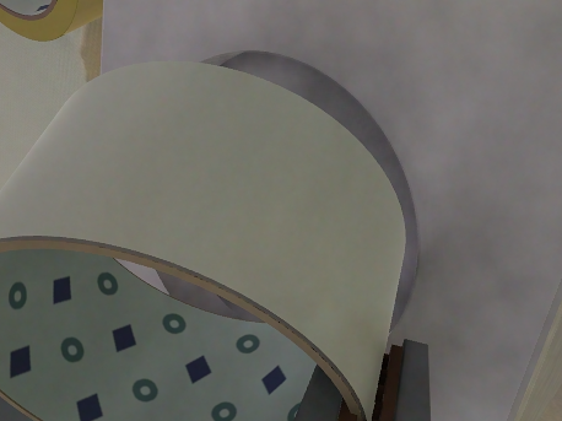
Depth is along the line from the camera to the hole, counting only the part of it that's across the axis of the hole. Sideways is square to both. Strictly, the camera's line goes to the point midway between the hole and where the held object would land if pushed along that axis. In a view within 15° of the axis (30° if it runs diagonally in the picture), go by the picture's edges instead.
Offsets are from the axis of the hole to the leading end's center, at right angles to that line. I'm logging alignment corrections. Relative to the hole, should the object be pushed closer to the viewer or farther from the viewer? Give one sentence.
It should be pushed farther from the viewer.
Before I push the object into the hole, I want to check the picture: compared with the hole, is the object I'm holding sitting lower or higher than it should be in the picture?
higher
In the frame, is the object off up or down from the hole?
up
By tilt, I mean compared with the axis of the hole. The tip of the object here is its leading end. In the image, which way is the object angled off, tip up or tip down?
Tip up
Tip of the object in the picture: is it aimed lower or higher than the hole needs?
higher
